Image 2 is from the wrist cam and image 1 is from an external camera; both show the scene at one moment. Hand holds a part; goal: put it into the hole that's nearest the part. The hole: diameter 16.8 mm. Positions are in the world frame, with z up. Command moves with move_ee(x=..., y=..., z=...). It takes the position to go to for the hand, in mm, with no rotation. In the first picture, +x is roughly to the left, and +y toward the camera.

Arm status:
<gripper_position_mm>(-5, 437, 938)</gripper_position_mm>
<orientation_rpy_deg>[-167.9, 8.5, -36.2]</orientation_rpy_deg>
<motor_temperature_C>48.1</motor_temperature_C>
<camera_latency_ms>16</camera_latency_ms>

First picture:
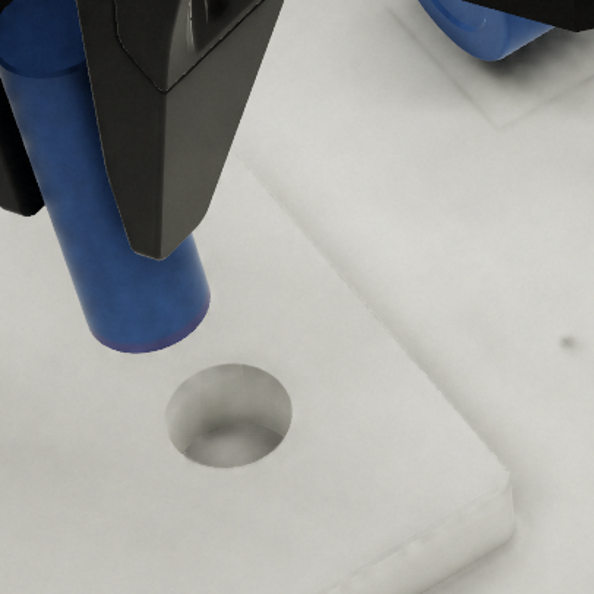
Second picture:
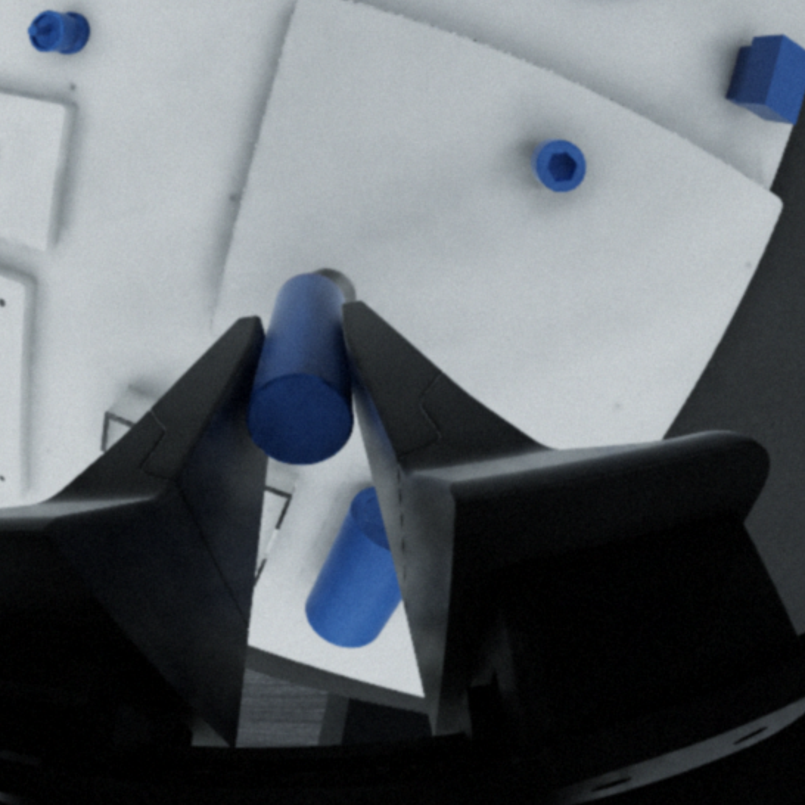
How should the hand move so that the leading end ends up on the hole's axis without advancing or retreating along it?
move_ee(x=-12, y=431, z=938)

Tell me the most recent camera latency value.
16 ms
